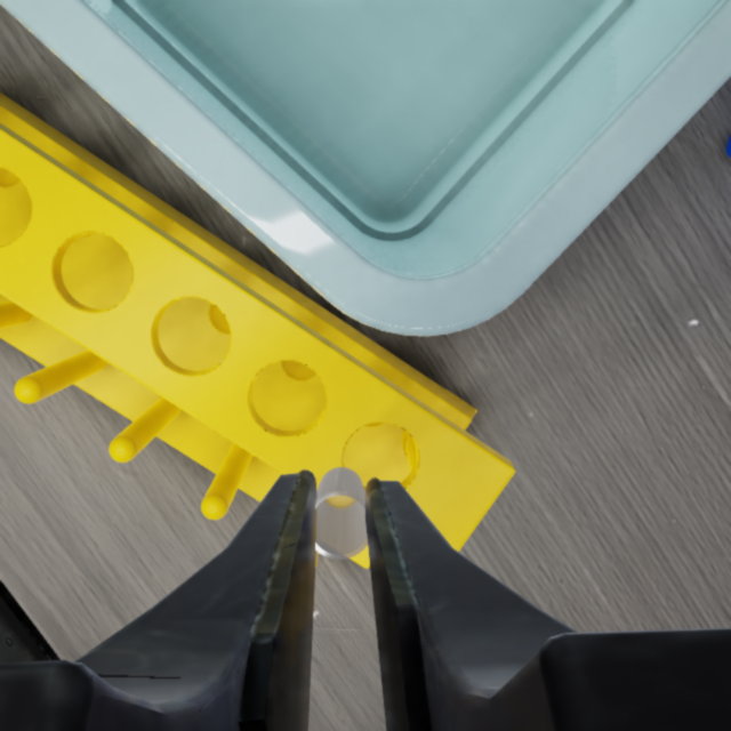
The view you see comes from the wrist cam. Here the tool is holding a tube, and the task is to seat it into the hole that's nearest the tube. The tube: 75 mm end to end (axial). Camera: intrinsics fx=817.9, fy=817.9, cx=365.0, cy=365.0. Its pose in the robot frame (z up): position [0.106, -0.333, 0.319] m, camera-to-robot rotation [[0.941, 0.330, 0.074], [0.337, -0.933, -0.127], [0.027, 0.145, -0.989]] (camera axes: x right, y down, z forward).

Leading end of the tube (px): (341,487)
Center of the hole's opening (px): (381,459)
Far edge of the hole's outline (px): (383,496)
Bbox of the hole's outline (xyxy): [343, 422, 418, 496]
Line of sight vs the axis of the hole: 15 degrees
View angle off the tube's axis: 5 degrees
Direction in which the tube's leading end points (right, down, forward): [-0.03, 0.06, 1.00]
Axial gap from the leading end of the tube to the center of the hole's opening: 16 mm
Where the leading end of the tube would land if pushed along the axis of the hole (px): (341,471)
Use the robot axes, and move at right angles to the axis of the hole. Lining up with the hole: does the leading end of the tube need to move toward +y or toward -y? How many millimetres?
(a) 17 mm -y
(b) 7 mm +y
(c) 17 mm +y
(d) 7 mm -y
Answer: b
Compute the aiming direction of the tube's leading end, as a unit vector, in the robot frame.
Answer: [0.07, -0.19, -0.98]
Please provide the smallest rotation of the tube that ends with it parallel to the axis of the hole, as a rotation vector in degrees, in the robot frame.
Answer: [11, 4, 0]
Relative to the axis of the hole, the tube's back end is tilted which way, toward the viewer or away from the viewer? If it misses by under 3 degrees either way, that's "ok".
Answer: Toward
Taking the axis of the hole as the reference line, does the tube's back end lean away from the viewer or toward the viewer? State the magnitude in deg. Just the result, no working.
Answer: 12 degrees toward
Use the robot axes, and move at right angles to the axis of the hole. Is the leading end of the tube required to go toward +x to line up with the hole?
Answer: Yes
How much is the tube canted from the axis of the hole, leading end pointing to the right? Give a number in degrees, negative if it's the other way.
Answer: -1
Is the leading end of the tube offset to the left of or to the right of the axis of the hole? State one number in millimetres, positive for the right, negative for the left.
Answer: -12
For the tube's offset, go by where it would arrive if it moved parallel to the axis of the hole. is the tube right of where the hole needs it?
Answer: no
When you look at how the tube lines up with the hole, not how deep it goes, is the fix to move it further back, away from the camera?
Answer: No
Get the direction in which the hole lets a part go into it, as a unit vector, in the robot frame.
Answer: [0.00, 0.00, -1.00]
